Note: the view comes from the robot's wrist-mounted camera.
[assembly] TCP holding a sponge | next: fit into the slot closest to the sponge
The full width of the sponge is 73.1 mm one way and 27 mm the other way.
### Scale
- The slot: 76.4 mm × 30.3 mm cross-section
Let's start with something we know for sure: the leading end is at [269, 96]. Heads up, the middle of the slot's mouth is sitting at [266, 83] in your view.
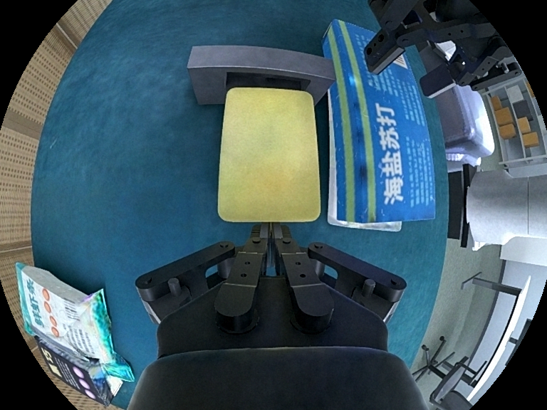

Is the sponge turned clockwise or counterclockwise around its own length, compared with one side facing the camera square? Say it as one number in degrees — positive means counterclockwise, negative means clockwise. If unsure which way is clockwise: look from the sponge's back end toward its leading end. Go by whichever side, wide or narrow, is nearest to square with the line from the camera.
-5
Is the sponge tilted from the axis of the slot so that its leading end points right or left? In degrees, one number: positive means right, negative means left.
0
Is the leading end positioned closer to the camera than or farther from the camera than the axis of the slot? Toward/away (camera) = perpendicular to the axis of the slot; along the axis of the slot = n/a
farther
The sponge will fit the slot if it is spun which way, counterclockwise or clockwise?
clockwise
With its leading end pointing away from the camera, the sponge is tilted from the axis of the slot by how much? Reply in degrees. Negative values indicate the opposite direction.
5
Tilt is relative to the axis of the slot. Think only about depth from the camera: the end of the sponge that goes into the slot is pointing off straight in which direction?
Away from the camera
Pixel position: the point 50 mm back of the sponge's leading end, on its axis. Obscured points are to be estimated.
[269, 145]
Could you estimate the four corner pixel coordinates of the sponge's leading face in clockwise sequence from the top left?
[231, 86], [308, 90], [301, 107], [233, 104]
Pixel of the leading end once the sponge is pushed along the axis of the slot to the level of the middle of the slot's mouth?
[269, 85]
